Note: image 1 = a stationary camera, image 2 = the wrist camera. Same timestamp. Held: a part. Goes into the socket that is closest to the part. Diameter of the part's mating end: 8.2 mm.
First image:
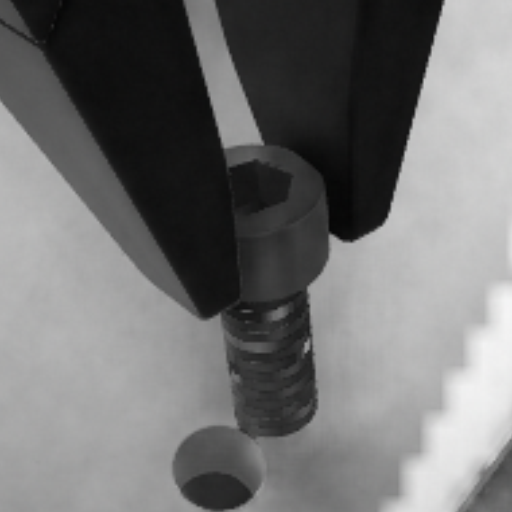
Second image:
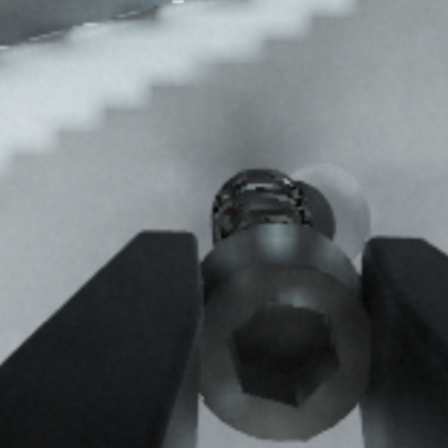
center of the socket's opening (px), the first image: (219, 468)
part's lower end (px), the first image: (276, 409)
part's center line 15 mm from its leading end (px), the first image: (263, 298)
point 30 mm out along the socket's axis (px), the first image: (233, 348)
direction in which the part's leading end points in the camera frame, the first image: [-0.04, 0.70, 0.71]
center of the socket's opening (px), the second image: (320, 217)
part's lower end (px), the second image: (259, 213)
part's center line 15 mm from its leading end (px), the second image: (270, 279)
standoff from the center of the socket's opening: 6 mm
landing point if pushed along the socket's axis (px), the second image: (246, 217)
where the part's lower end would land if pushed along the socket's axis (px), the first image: (272, 432)

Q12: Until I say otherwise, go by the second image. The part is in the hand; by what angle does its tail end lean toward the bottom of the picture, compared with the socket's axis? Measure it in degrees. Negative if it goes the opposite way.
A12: +22

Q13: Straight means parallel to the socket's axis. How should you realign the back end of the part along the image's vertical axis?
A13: Tilt it up

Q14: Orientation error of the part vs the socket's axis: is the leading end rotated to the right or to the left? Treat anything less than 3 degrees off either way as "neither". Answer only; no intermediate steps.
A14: right

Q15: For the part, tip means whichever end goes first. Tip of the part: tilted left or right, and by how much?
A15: Right by 6°

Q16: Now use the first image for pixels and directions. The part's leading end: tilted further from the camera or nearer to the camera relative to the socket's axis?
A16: nearer

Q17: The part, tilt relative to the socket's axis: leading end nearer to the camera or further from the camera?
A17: nearer
